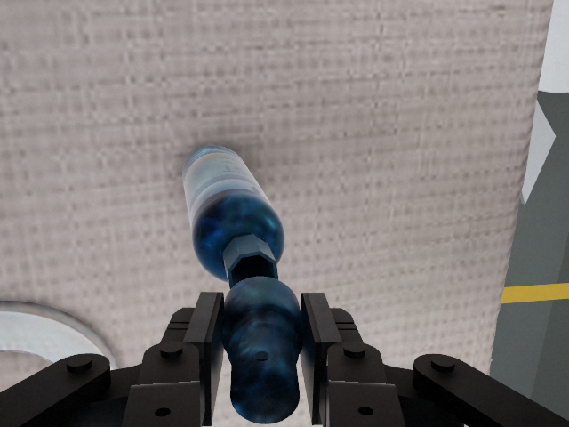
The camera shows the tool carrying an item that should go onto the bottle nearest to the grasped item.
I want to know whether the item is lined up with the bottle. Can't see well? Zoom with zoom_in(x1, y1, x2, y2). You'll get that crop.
zoom_in(160, 177, 410, 427)
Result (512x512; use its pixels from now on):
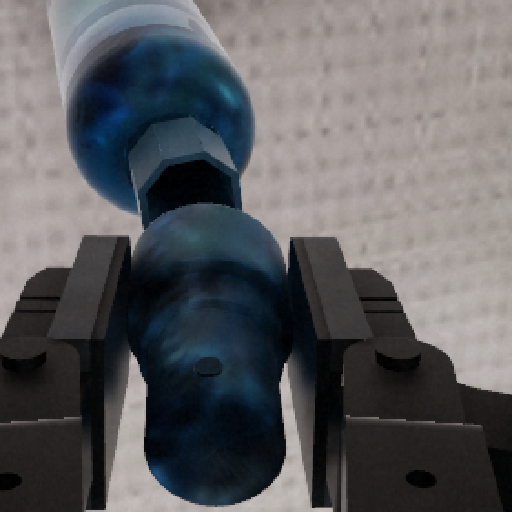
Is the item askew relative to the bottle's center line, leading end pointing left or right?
Right
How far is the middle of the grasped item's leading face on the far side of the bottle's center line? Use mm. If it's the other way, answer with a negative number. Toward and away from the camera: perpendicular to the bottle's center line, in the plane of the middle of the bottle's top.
2
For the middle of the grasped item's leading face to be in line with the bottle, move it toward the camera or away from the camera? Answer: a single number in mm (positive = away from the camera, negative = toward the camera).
-2
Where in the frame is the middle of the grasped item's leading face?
(208, 269)
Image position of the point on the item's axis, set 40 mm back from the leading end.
(206, 441)
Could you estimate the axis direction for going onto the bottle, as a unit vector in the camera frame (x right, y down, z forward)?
[-0.22, -0.33, 0.92]
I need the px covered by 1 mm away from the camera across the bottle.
5.1
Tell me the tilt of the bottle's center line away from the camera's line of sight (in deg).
28°
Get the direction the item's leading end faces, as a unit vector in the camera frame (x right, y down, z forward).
[-0.03, -0.35, 0.94]
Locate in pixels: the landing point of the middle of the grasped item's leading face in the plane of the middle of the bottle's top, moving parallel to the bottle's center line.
(189, 214)
